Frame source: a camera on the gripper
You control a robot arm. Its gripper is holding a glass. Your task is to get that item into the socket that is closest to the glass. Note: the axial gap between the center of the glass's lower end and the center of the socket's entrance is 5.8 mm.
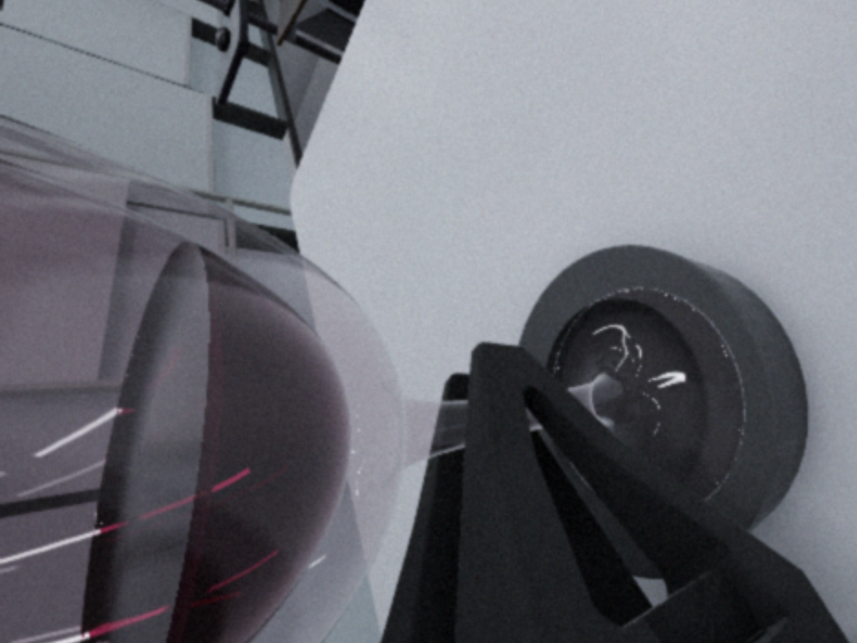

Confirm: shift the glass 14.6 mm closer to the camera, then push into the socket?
No. That move goes the wrong way. Tilt the glass's tail end 3° farther from the camera, pivoting on its leading end. Move the glass 14.6 mm farther from the camera. Then guide it straight in.
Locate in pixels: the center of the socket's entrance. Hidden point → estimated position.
(612, 398)
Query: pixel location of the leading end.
(636, 394)
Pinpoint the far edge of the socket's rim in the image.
(543, 408)
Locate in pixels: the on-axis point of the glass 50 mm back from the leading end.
(534, 410)
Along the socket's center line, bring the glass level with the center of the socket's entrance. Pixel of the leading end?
(645, 393)
